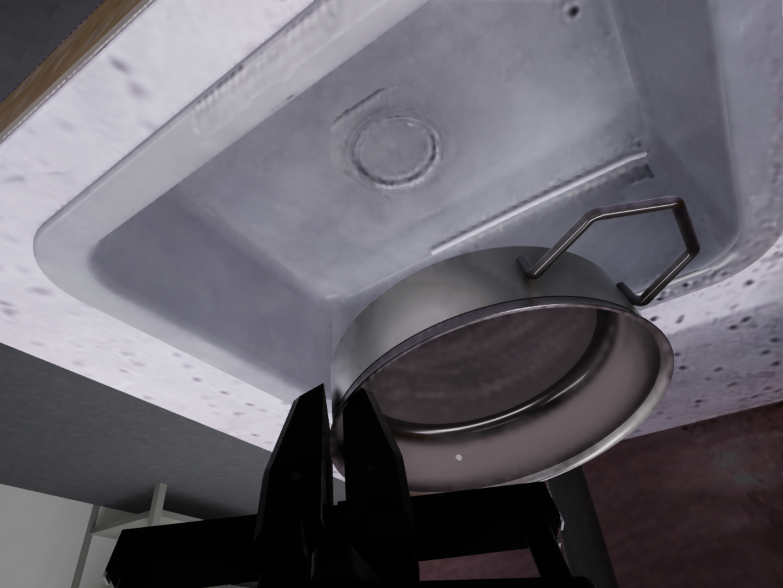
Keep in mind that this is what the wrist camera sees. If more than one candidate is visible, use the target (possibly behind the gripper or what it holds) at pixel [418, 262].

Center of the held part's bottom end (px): [472, 353]
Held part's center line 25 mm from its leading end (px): [496, 418]
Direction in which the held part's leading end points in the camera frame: [-0.15, -0.70, 0.70]
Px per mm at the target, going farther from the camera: 1.7
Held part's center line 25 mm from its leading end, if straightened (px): [486, 424]
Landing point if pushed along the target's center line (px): [453, 255]
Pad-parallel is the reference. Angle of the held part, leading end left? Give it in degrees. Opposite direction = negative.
3
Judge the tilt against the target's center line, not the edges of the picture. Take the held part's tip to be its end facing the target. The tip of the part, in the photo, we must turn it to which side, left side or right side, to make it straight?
right
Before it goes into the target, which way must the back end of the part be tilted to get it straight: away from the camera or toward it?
The back end must be tilted 7° away from the camera.
